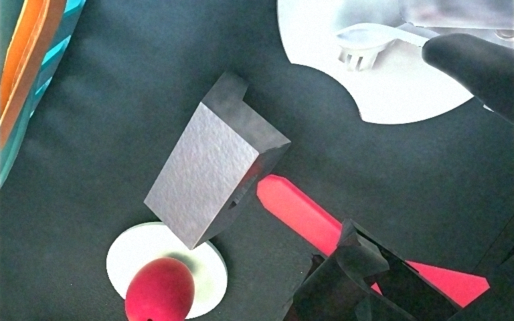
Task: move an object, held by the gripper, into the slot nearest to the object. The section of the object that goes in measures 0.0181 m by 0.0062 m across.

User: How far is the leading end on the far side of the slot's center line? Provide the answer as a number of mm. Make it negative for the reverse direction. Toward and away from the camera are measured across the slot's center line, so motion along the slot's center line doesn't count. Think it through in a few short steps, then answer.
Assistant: Leading end at [261, 180], slot at [242, 192]
Gap along the axis ≈ 2.6 mm
Pushed straight in, it lands at [257, 177]
Its miss has a component of 1.1 px away from the camera
Scale that way ≈ 0.45 px/mm
Offset = 1.1 / 0.45 = 2.4 mm
Answer: 2.4

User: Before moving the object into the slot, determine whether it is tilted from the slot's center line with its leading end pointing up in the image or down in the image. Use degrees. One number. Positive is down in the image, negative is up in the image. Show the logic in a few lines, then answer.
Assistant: Leading end at [261, 180]
30 mm back along its center line: [308, 221]
If it were straight, that would be at [307, 222]
The difference has a component of 1.2 px up in the image
At about 2.12 px/mm, that's 1.2 / 2.12 = 0.6 mm
Its tail end leans asin(0.6 / 30) = 1° that way, so its leading end points down in the image
Answer: 1

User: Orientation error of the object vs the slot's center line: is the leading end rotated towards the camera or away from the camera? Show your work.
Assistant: If it were straight, the object would be seen about 78° from end-on
It's seen about 75° from end-on
Its tail end leans 78 - 75 = 3° towards the camera, so its leading end points away from the camera
Answer: Away
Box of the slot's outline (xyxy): [227, 174, 257, 210]
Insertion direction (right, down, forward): [-0.72, -0.64, 0.25]
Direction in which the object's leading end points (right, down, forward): [-0.73, -0.62, 0.30]
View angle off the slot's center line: 77°
